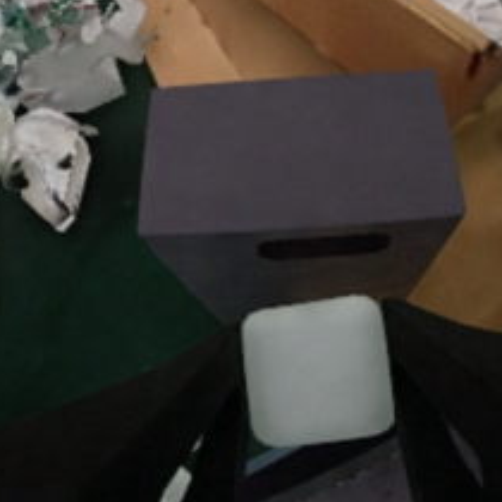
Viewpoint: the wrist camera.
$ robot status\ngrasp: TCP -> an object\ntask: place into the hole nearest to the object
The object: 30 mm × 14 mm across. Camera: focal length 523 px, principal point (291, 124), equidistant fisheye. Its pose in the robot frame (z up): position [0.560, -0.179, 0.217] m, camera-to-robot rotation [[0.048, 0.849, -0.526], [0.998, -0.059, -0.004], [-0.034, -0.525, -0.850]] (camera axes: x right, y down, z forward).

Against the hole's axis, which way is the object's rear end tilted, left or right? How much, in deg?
right, 4 degrees

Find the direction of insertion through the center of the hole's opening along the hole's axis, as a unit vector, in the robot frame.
[-1.00, 0.00, 0.00]

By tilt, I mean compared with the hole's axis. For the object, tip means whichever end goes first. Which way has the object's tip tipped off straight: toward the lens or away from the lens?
Toward the lens, by 3°.

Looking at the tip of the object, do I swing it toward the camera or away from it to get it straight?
Away

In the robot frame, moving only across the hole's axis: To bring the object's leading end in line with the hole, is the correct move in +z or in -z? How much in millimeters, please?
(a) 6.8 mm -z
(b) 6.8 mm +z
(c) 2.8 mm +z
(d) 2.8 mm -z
d

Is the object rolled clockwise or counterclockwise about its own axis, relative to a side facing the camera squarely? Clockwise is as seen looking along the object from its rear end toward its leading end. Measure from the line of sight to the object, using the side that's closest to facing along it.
counterclockwise

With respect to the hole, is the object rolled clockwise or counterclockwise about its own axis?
counterclockwise

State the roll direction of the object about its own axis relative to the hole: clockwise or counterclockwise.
counterclockwise

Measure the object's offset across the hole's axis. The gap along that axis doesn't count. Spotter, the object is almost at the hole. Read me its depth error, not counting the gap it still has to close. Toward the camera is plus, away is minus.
+2.9 mm

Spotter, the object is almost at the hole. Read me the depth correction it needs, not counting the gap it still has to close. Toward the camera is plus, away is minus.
-2.9 mm

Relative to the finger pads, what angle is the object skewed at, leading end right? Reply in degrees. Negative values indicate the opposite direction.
-3

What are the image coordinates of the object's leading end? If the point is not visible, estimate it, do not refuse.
(308, 304)

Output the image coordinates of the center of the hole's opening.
(324, 247)

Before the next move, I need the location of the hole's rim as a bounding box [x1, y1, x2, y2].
[256, 233, 392, 259]

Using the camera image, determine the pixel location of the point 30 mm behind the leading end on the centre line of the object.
(327, 440)

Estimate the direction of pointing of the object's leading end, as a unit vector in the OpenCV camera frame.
[-0.12, -0.86, 0.49]

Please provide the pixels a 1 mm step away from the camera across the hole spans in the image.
1.3

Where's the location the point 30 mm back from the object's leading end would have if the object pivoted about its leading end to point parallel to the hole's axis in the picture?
(317, 442)

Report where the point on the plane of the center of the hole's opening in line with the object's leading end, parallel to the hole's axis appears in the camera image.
(305, 245)
